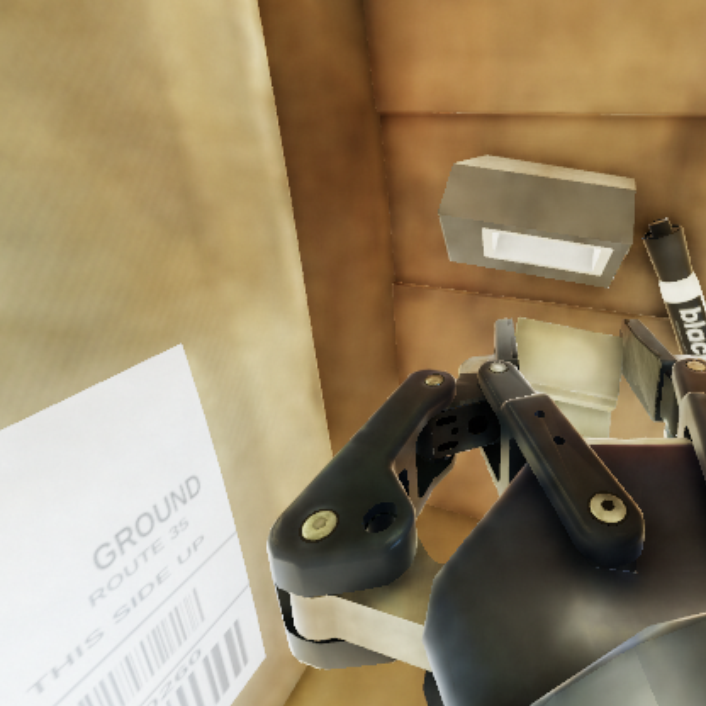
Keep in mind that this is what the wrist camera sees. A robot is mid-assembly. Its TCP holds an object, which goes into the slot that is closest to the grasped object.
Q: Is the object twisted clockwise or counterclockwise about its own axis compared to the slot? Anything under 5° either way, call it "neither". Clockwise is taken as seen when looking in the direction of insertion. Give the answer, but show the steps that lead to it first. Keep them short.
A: Across its leading end, its midline runs from x=517, y=323 to x=620, y=344
Matched to the slot, that would run from x=517, y=323 to x=620, y=344
So it's rolled about 0°
=> neither

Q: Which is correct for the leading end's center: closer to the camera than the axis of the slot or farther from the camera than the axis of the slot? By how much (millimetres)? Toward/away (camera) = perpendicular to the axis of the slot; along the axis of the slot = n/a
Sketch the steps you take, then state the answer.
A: Leading end at x=568, y=333, slot at x=544, y=252
Gap along the axis ≈ 28.7 mm
Pushed straight in, it lands at x=575, y=272
Its miss has a component of 14.9 px farther from the camera
Scale that way ≈ 1.07 px/mm
Offset = 14.9 / 1.07 = 13.9 mm
=> Farther, 13.9 mm

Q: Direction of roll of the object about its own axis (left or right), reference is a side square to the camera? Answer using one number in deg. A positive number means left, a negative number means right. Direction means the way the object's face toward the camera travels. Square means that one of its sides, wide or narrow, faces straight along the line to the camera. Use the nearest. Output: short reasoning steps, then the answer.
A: Across its leading end, its midline runs from x=517, y=323 to x=620, y=344
Square to the camera, that would run from x=517, y=325 to x=621, y=342
So it's rolled about 5° right
=> -5

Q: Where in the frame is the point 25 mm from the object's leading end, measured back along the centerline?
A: x=559, y=394
